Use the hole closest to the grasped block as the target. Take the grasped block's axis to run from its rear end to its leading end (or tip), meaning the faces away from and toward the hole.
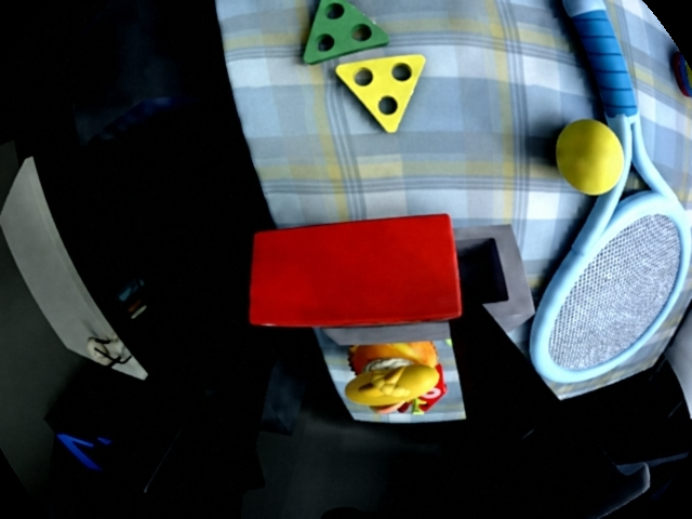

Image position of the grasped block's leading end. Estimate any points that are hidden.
(361, 287)

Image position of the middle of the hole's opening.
(437, 273)

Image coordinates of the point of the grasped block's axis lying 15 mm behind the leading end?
(355, 279)

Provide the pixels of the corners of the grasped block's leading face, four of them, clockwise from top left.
(288, 256), (437, 244), (445, 320), (287, 327)

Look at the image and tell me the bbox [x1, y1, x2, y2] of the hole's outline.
[369, 237, 509, 312]

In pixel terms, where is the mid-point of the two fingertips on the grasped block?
(362, 291)

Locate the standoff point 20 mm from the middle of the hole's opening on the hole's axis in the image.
(441, 251)

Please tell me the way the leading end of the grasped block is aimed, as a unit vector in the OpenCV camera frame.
[0.20, 0.26, 0.95]

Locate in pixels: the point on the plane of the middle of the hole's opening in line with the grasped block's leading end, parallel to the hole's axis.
(371, 307)

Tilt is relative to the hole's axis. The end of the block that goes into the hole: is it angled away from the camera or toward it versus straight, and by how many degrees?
Away from the camera, 14°

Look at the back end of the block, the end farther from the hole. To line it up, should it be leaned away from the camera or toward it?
Away

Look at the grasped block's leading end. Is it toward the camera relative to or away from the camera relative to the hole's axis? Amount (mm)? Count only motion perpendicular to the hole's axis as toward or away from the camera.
toward, 14 mm

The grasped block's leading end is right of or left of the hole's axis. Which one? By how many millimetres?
left, 32 mm

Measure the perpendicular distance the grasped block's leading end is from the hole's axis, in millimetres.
35 mm
